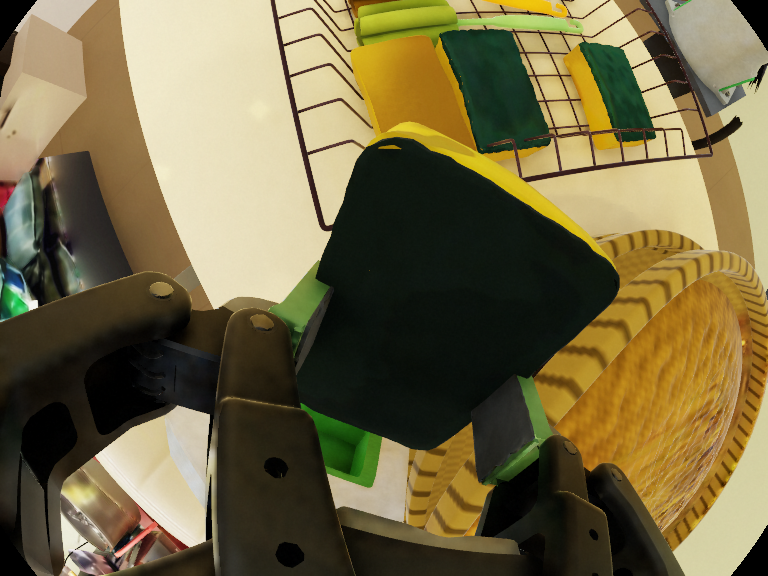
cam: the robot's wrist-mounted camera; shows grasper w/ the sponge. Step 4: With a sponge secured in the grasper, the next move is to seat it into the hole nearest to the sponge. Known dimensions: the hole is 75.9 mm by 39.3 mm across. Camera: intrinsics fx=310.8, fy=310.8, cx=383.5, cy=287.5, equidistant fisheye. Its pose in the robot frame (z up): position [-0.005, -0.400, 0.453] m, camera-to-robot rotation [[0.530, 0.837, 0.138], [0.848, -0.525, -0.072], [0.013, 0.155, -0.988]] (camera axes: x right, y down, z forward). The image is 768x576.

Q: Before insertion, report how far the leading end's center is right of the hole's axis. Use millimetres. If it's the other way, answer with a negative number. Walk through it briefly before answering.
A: Leading end at (361, 395), hole at (303, 424)
Gap along the axis ≈ 42.6 mm
Pushed straight in, it lands at (332, 442)
Its miss has a component of 34.2 px right
Scale that way ≈ 1.85 px/mm
Offset = 34.2 / 1.85 = 18.5 mm
Answer: 18.5
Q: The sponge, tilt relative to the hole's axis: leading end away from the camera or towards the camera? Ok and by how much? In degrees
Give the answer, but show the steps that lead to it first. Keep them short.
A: If it were straight, the sponge would be seen about 47° from end-on
It's seen about 35° from end-on
Its tail end leans 47 - 35 = 12° towards the camera, so its leading end points away from the camera
Answer: away, 12°
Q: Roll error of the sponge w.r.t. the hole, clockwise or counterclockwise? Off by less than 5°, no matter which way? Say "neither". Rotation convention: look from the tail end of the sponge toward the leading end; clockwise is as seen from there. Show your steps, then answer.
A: Across its leading end, its midline runs from (294, 364) to (425, 420)
Matched to the hole, that would run from (294, 363) to (425, 420)
So it's rolled about 1° counterclockwise
Answer: neither
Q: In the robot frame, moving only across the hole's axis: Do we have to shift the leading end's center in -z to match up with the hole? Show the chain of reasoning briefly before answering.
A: Move right ≈ -18.4 mm, along [0.86, 0.50, 0.12]
Move away from the camera ≈ 1.3 mm, along [-0.05, 0.30, -0.95]
z: -18.4 × 0.12 + 1.3 × -0.95 = -3.4 mm
Answer: yes
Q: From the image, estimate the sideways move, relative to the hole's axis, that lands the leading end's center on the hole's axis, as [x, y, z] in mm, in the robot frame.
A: [-15.8, -8.9, -3.4]
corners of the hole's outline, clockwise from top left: (255, 372), (371, 424), (360, 478), (224, 418)
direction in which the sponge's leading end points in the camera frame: [-0.40, 0.70, 0.58]
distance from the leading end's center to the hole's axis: 18.5 mm
